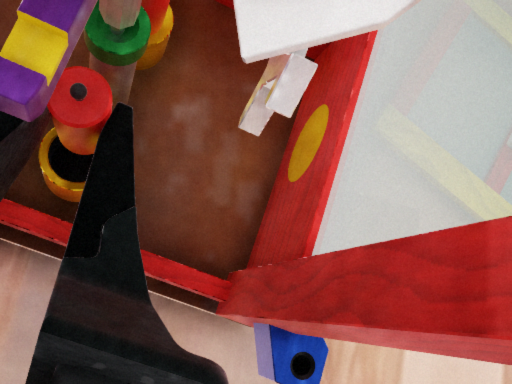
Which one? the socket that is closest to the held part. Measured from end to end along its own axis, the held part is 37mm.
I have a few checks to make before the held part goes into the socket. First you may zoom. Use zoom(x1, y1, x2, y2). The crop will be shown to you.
zoom(0, 30, 210, 240)
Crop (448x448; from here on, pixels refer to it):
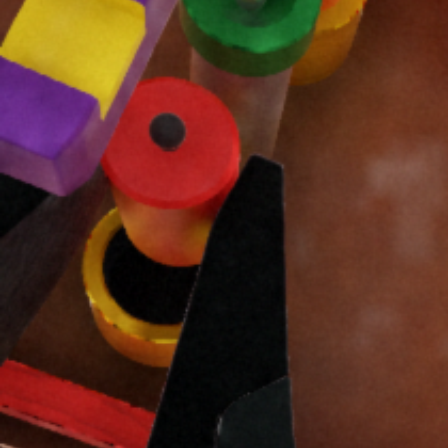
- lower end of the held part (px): [180, 214]
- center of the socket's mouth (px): [164, 267]
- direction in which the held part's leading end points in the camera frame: [-0.27, 0.12, 0.95]

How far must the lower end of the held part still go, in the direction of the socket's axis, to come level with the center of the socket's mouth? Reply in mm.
Can't tell exactly when looking along the axis: about 0 to 6 mm. A look from the side would settle it.
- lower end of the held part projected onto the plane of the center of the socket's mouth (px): [180, 221]

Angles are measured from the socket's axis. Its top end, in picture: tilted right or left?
left

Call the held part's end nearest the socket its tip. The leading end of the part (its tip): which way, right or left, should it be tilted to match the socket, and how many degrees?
Left, 2°

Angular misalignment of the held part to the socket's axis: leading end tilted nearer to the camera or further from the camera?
further

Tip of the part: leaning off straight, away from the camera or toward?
Away

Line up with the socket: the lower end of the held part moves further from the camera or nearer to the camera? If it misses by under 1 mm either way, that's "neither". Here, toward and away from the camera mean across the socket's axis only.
nearer

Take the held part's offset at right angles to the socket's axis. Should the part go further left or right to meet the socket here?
left

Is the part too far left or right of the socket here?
right
